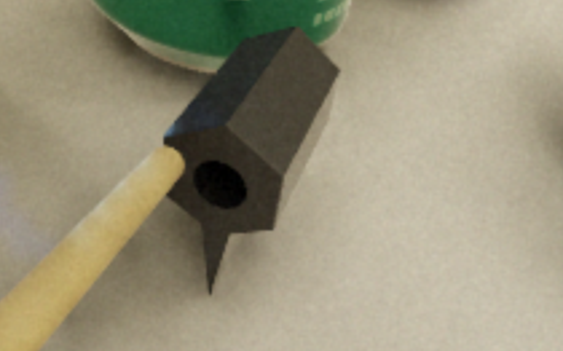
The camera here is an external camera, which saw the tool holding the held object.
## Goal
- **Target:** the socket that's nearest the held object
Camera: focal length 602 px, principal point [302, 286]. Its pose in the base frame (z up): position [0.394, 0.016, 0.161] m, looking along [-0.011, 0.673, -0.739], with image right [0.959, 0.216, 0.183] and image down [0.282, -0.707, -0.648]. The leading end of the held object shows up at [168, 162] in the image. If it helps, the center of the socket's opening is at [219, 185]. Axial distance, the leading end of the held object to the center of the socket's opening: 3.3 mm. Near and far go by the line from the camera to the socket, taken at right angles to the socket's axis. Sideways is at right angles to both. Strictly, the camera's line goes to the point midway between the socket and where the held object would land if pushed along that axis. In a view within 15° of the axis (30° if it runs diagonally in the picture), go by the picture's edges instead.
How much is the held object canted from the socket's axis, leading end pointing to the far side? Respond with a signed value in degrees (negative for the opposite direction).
16.8
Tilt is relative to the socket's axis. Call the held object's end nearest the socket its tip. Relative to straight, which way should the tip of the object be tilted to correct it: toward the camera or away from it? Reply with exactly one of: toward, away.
toward
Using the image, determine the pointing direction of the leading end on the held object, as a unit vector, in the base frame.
[-0.04, 0.96, -0.27]
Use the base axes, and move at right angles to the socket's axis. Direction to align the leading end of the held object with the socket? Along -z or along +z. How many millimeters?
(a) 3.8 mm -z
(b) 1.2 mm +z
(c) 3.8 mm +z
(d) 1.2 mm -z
a
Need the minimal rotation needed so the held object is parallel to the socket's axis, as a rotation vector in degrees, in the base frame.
[16, -1, -6]
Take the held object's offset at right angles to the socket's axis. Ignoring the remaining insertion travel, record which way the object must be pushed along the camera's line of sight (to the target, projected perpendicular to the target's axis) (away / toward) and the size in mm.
Away, 1.0 mm
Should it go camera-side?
No.
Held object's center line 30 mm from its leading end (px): [59, 281]
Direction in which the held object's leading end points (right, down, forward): [0.12, -0.52, 0.85]
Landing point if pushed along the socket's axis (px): [178, 148]
